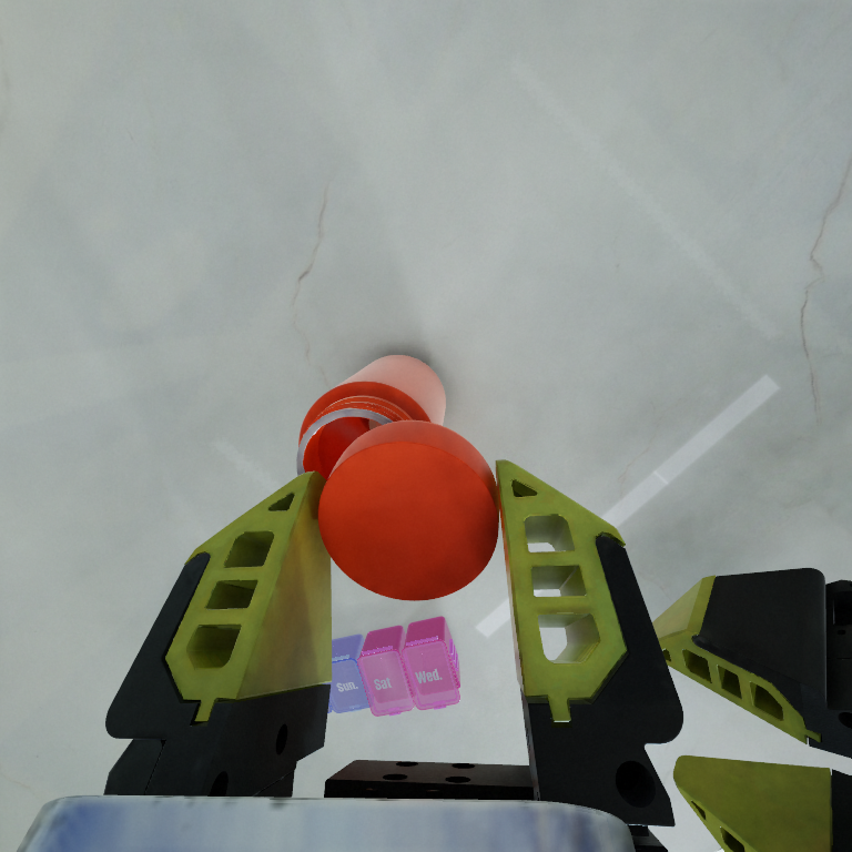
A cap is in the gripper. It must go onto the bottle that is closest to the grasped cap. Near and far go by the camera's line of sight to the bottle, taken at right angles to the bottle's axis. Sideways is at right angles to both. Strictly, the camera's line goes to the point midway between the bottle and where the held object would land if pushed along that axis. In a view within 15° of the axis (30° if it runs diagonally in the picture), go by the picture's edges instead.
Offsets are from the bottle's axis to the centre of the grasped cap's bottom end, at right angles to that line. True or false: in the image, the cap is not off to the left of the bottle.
True

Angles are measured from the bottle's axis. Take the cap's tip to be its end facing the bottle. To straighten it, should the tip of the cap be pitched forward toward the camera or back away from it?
The tip should be pitched back away from the camera.

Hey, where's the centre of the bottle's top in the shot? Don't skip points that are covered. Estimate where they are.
(356, 469)

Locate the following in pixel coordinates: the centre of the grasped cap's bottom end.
(414, 495)

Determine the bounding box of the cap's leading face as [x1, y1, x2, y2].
[336, 420, 494, 562]

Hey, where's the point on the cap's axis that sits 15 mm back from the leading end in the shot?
(408, 520)

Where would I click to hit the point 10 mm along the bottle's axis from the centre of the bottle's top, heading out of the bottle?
(349, 481)

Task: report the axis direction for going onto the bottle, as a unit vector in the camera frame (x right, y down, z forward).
[0.08, -0.27, 0.96]

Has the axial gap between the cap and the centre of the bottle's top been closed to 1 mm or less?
No

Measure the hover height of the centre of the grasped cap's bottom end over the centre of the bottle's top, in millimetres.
8 mm

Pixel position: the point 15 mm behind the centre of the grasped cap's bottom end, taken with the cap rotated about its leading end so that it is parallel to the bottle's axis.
(409, 517)

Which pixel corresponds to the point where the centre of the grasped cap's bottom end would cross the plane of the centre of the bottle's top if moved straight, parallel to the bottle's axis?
(417, 484)
